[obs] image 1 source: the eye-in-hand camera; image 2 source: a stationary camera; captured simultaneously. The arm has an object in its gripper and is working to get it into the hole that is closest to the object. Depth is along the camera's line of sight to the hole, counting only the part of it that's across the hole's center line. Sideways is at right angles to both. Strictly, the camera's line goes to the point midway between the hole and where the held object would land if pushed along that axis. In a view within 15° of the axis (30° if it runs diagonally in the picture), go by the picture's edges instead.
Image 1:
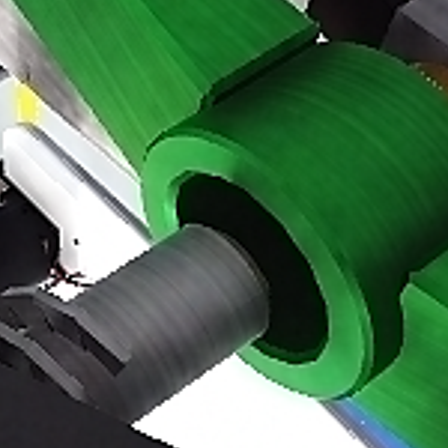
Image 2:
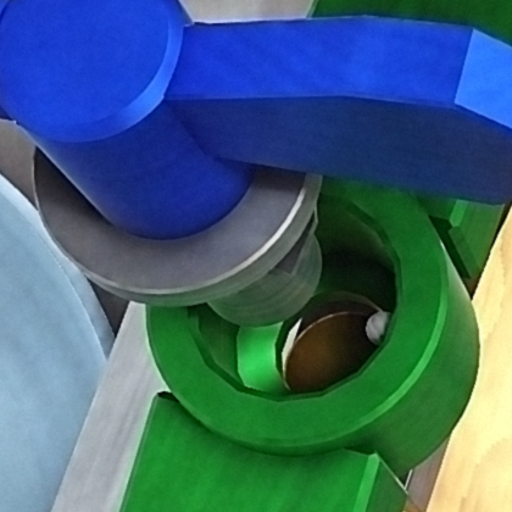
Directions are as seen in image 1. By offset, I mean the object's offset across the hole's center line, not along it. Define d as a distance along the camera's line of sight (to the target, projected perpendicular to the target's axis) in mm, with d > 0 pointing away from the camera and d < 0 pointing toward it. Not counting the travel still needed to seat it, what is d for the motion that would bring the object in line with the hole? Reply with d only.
2.9

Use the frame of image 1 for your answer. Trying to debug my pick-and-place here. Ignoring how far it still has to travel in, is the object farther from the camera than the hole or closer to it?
Closer
